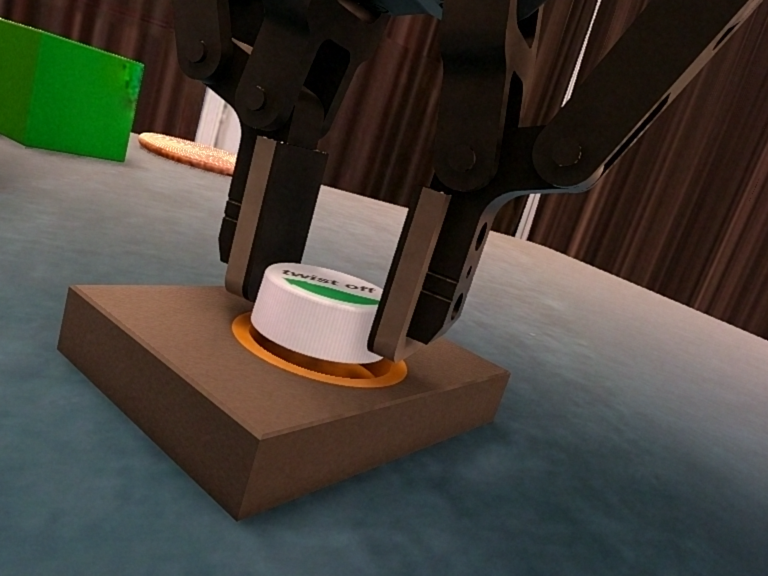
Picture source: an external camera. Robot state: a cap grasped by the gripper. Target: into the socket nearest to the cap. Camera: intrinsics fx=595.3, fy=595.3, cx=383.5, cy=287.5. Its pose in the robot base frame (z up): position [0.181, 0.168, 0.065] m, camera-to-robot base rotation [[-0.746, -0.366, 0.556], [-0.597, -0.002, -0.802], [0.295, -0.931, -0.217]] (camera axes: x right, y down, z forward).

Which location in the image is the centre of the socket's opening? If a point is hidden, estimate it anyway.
(321, 344)

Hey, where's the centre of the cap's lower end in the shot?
(319, 333)

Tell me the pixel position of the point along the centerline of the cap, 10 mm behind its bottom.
(330, 294)

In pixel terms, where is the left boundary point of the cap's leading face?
(252, 314)

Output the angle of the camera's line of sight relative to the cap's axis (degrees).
71 deg

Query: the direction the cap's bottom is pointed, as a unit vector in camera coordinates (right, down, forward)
[-0.28, 0.93, 0.22]

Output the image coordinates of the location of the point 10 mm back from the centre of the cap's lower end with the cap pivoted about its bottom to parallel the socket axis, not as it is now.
(331, 294)

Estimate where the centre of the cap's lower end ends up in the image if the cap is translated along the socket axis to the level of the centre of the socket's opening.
(316, 345)

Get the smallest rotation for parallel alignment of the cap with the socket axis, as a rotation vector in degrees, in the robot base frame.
[1, 0, 0]

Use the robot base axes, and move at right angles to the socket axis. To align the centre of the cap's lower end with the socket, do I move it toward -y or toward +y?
-y

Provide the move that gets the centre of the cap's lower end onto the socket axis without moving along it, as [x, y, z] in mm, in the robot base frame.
[0.1, -2.1, 0.0]

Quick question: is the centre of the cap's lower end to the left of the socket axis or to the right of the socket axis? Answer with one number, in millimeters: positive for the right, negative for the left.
-1.2

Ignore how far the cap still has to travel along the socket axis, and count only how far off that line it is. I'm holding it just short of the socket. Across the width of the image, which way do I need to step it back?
To the right.

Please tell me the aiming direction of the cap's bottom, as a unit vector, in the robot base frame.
[-0.01, -0.01, -1.00]

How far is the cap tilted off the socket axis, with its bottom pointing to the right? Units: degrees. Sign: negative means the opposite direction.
1

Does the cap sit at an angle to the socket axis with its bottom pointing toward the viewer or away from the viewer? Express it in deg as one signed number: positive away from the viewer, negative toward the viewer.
0

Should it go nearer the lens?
No

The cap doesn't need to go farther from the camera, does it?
Yes, it does.
